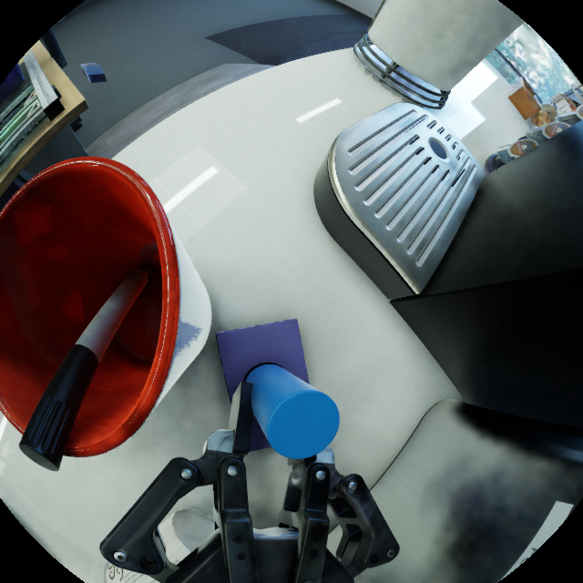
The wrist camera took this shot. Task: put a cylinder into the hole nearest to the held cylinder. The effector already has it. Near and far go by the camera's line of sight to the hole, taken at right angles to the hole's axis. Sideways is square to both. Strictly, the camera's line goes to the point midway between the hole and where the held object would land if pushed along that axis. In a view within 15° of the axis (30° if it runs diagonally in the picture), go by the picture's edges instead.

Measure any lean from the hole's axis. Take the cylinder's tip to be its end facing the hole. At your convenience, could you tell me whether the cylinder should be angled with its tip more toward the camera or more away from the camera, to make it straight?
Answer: Away

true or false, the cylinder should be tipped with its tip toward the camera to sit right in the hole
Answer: false

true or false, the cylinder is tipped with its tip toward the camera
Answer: true

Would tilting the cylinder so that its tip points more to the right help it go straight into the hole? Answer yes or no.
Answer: yes

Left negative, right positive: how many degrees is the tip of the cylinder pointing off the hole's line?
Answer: -5°
